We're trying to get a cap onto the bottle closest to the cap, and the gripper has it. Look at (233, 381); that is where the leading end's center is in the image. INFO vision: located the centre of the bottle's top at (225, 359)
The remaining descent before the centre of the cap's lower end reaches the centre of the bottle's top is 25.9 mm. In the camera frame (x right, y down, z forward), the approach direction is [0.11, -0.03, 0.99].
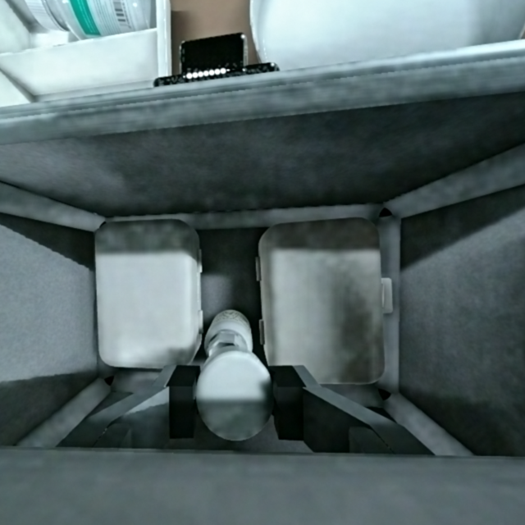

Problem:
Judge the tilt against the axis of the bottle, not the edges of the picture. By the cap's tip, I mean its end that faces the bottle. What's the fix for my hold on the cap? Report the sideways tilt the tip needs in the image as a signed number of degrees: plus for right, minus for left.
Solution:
4°

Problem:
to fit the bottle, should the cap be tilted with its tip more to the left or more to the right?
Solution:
right

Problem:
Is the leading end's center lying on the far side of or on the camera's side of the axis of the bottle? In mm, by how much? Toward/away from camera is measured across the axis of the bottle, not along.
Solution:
Camera's side, 4.6 mm

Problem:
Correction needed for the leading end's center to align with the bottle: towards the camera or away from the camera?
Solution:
Away

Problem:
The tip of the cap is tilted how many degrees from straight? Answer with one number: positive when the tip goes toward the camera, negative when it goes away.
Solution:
-16°

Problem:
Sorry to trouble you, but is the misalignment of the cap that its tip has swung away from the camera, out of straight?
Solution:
Yes

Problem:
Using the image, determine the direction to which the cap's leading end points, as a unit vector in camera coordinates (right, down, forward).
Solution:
[0.01, 0.24, 0.97]

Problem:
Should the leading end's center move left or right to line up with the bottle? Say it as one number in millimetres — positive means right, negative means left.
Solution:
-5.0

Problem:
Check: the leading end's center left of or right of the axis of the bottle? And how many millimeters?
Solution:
Right, 5.0 mm

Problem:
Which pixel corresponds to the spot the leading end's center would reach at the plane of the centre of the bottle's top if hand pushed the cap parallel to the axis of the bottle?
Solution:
(235, 353)

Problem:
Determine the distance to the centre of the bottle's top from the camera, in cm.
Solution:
12.1 cm

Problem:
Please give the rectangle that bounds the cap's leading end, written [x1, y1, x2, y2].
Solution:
[199, 345, 266, 420]
